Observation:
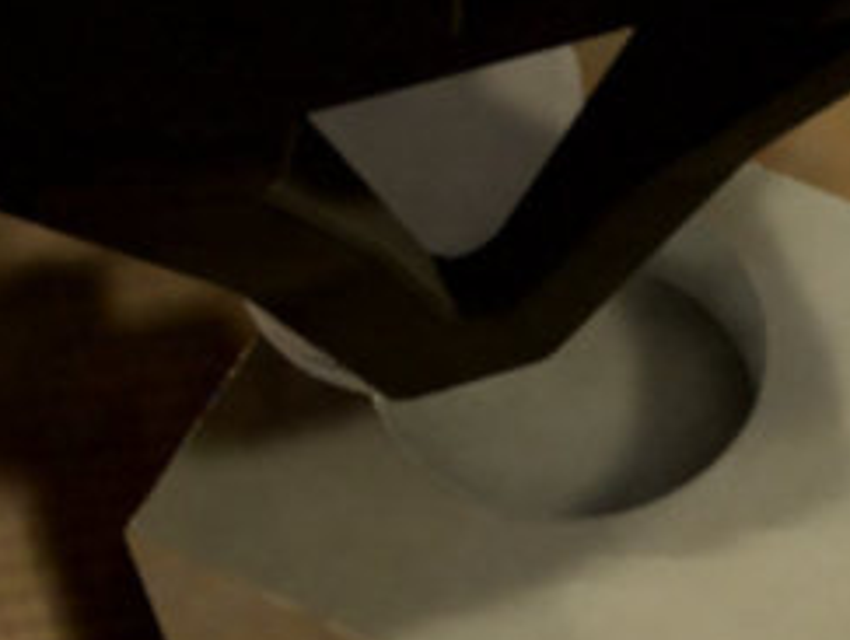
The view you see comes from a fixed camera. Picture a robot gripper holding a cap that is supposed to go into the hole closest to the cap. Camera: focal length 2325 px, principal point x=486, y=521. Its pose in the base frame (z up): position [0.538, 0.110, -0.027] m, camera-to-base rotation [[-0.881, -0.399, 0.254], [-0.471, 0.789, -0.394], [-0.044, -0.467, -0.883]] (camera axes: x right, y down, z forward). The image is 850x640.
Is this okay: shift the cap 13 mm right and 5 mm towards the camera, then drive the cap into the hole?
No. Swing the cap's back end 3° right and 4° away from the camera, pivoting on its bottom. Then make that move, and guide it straight in.
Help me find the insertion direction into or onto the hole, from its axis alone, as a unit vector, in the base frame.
[0.00, 0.00, -1.00]
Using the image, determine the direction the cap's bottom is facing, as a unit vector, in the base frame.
[-0.01, -0.09, -1.00]
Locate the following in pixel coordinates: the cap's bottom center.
x=412, y=236
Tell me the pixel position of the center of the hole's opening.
x=565, y=341
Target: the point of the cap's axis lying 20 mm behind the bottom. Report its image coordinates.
x=381, y=103
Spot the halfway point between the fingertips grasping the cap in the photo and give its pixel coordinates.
x=402, y=203
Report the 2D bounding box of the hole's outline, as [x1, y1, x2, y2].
[364, 177, 767, 519]
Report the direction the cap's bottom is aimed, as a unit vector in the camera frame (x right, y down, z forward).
[0.09, 0.40, 0.91]
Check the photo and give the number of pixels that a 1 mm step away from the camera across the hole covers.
9.7
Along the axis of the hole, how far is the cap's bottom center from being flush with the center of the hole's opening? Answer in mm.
11 mm
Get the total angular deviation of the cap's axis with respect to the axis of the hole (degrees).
5°
